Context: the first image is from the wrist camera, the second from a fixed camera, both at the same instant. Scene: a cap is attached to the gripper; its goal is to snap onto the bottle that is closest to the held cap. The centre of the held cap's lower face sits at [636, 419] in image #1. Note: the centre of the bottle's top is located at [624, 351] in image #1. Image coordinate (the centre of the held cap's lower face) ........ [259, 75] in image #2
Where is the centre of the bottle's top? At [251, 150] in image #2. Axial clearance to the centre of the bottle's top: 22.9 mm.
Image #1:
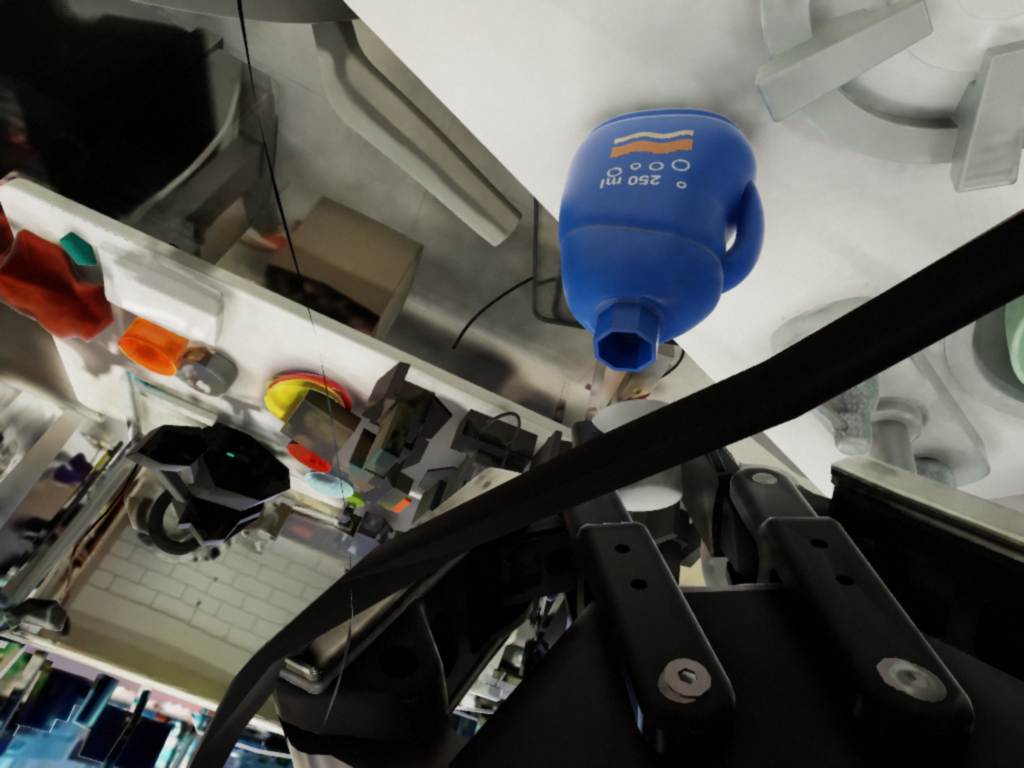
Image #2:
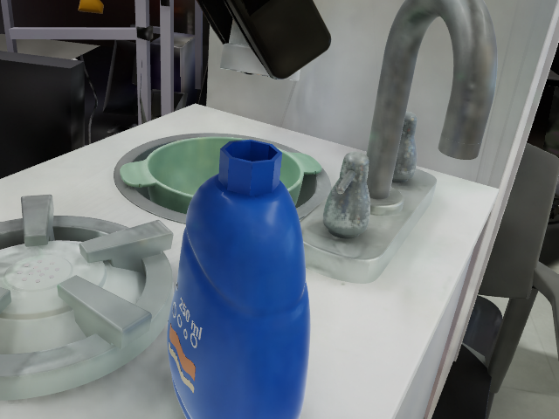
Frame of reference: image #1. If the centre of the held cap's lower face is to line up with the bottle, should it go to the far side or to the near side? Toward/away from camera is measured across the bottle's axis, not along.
near side
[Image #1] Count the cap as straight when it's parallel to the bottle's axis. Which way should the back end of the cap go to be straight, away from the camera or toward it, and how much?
Toward the camera, 8 degrees.
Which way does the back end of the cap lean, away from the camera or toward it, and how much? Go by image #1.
Away from the camera, 8 degrees.
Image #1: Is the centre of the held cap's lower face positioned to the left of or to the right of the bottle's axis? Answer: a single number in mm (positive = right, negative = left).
+6.2
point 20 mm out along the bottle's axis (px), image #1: [616, 402]
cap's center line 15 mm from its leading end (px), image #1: [642, 469]
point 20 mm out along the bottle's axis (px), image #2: [256, 90]
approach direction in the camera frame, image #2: [-0.09, 0.88, 0.47]
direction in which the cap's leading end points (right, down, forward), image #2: [-0.15, 0.97, 0.21]
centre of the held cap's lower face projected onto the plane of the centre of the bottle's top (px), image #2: [253, 143]
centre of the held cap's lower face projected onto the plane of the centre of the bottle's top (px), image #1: [644, 359]
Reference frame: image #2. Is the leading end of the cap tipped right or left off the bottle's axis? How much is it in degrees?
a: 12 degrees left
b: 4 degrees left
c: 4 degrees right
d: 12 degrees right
b
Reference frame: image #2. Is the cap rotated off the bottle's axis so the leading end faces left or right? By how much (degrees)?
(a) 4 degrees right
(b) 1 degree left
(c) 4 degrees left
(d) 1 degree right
c
